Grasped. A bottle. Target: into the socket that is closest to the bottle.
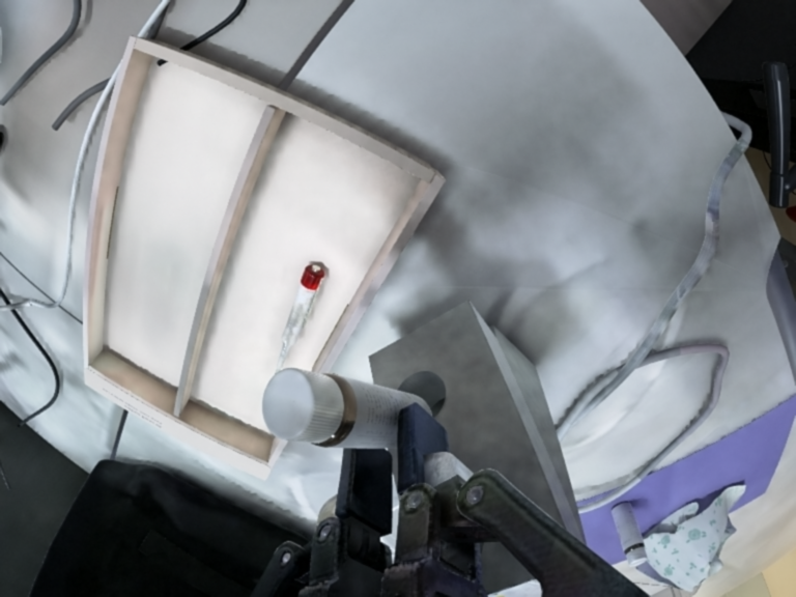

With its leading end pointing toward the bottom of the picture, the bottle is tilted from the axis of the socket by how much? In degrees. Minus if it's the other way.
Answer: -11
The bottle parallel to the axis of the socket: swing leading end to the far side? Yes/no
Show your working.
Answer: Leading end at [409, 421]
50 mm back along its center line: [341, 412]
If it were straight, that would be at [338, 376]
The difference has a component of 19.6 px to the near side
At about 2.07 px/mm, that's 19.6 / 2.07 = 9.5 mm
Its tail end leans asin(9.5 / 50) = 11° that way, so its leading end points to the far side
Answer: no
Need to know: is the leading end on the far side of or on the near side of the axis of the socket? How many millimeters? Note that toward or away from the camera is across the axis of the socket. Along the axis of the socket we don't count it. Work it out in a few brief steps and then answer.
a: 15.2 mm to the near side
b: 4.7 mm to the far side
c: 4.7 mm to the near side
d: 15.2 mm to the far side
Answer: Leading end at [409, 421], socket at [419, 397]
Gap along the axis ≈ 17.0 mm
Pushed straight in, it lands at [427, 431]
Its miss has a component of 25.8 px to the near side
Scale that way ≈ 1.7 px/mm
Offset = 25.8 / 1.7 = 15.2 mm
Answer: a
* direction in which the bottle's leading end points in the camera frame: [0.48, 0.31, 0.82]
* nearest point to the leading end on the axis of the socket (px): [401, 385]
